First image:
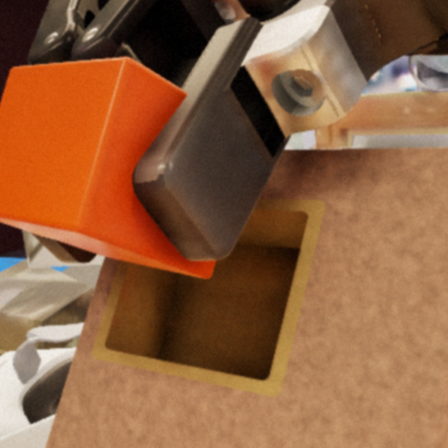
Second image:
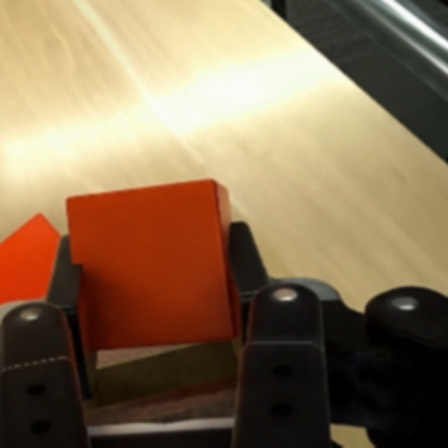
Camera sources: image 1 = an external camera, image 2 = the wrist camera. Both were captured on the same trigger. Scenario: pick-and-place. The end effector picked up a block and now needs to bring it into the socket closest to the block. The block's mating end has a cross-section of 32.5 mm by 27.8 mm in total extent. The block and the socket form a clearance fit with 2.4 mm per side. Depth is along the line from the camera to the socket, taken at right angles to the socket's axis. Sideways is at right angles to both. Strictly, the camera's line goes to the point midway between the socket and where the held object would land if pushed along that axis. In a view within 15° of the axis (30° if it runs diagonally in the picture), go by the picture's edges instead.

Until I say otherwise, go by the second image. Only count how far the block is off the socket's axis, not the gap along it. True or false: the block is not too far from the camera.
True

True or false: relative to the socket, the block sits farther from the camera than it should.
False

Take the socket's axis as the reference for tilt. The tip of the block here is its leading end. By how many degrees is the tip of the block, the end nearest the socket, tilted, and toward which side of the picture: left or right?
9° to the left

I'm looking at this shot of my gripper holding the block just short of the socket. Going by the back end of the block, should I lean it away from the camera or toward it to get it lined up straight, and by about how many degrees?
Toward the camera, 7°

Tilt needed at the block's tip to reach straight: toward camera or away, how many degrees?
Away, 7°

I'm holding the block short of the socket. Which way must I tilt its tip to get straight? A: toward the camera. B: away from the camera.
B

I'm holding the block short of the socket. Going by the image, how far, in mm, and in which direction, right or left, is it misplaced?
4.1 mm, right

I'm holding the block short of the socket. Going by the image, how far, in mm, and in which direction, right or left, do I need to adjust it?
4.1 mm, left
